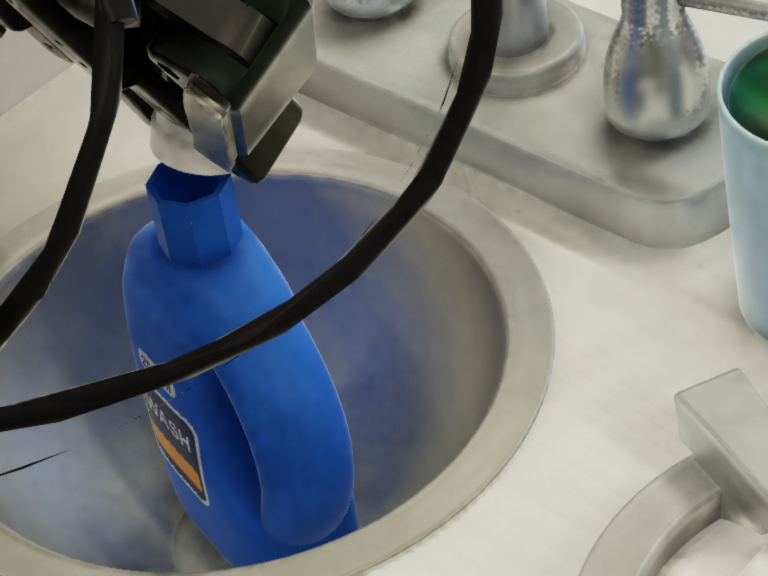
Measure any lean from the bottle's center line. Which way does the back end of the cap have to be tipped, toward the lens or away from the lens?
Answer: Toward the lens
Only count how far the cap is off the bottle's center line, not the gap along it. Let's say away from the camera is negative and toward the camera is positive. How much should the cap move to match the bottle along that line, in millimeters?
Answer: +5 mm
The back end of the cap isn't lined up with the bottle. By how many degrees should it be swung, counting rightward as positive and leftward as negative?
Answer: -15°
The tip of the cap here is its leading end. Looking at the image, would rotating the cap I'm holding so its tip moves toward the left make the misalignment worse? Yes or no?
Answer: Yes
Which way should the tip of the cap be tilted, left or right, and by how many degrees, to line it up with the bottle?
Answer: Right, 15 degrees
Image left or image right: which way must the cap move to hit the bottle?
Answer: Image left
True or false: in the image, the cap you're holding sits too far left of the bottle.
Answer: False
